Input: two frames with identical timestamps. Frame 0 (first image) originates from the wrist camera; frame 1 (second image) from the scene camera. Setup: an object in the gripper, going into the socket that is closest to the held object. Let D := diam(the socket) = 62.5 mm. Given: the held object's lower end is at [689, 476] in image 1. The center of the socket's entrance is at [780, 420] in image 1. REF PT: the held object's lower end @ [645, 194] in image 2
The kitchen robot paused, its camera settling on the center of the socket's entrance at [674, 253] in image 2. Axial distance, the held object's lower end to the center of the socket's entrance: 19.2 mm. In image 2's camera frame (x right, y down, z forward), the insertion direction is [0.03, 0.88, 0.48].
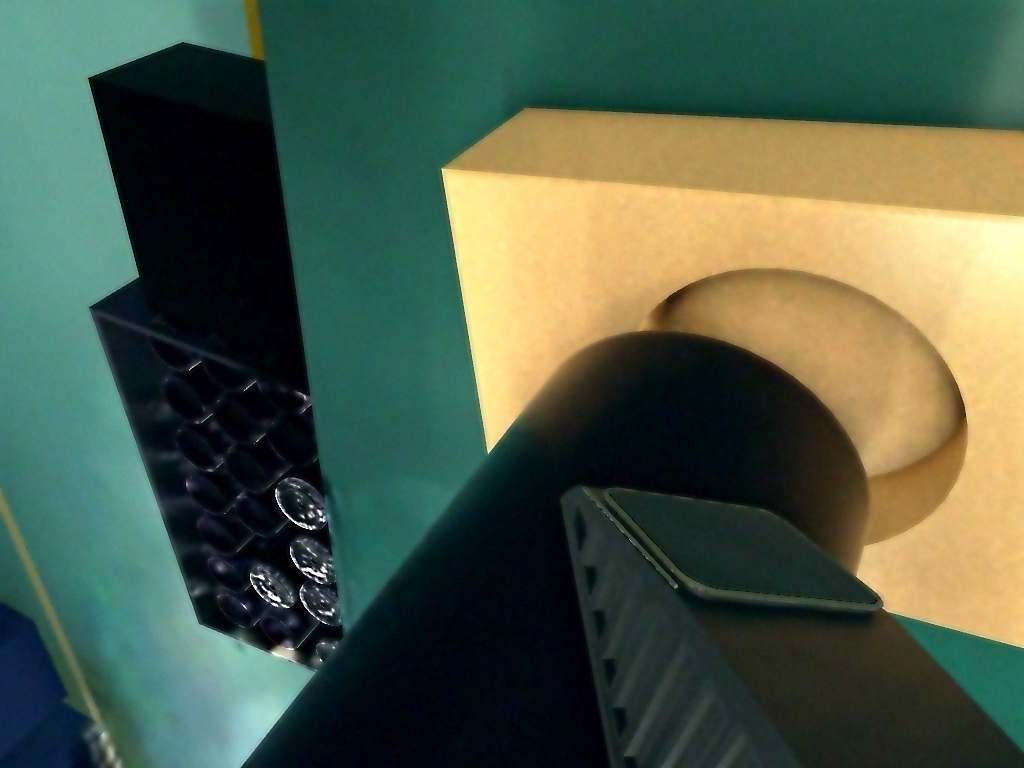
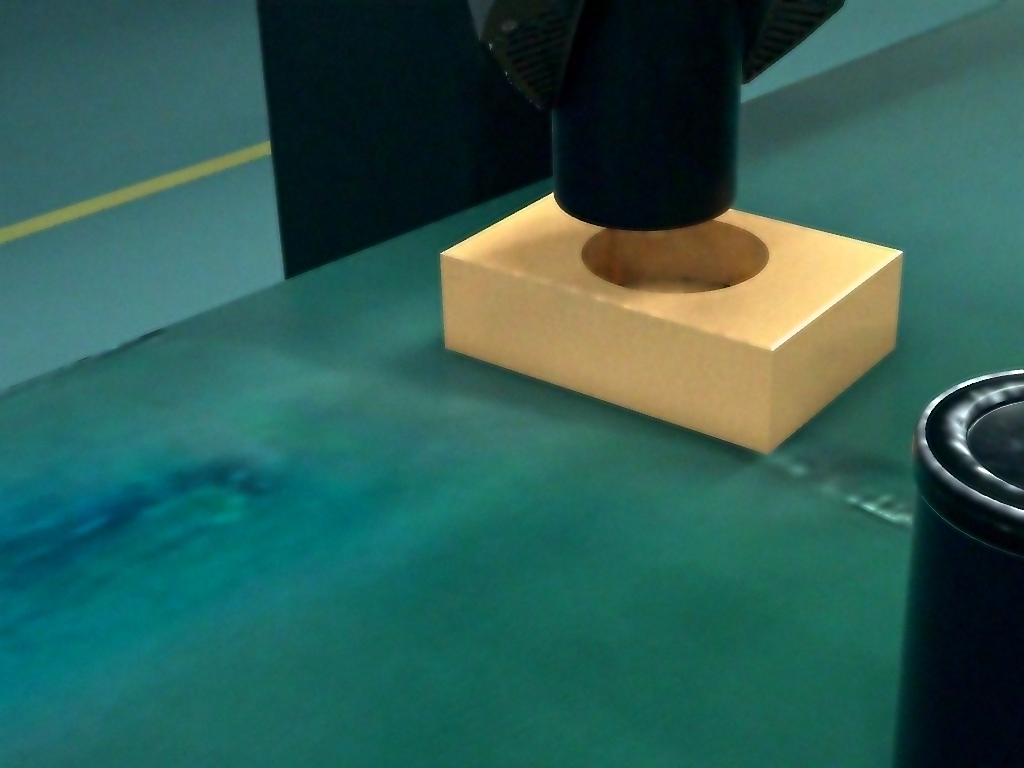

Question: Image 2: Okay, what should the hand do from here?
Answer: Shift the object 10.0 mm to the right and 4.7 mm nearer to the camera. Then guide it straight in.
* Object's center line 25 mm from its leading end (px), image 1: [639, 574]
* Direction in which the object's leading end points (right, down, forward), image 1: [0.45, -0.54, 0.71]
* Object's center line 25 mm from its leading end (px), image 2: [645, 122]
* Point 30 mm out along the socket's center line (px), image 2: [676, 169]
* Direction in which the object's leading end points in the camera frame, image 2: [0.03, 0.87, 0.48]
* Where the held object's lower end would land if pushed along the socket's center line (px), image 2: [644, 247]
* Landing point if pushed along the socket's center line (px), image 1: [722, 415]
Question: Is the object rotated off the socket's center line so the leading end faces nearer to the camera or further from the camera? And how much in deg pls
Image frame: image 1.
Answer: 0 deg
